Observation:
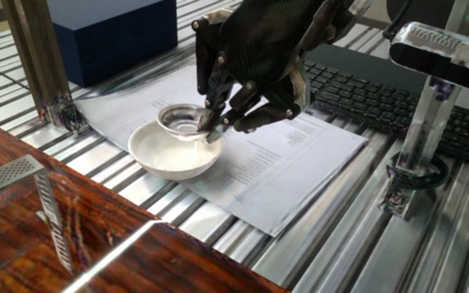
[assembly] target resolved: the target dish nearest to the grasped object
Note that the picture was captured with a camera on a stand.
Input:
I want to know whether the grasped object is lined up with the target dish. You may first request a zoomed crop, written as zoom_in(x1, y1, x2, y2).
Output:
zoom_in(110, 30, 330, 250)
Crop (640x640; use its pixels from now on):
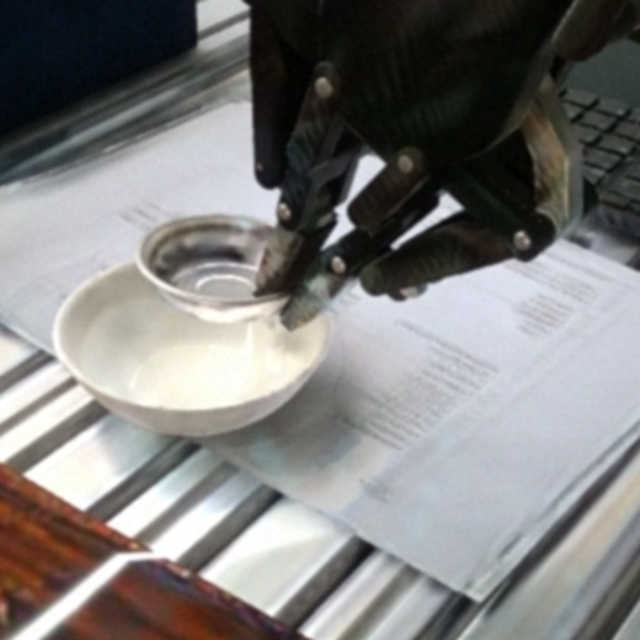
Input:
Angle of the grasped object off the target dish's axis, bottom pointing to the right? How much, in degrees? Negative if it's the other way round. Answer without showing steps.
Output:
-4.1
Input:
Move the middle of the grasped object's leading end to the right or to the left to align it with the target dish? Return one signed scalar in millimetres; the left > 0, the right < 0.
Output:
+12.1
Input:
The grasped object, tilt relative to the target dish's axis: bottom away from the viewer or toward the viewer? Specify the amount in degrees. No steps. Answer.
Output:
3.5° toward
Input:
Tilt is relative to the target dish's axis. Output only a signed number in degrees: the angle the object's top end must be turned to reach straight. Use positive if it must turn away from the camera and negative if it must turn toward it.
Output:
-3.5
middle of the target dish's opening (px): (193, 324)
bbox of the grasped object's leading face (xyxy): [160, 260, 290, 327]
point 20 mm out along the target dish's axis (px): (191, 279)
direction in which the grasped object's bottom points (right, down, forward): [-0.11, 0.84, 0.53]
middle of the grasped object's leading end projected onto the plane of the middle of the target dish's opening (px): (226, 324)
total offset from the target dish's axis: 12.1 mm
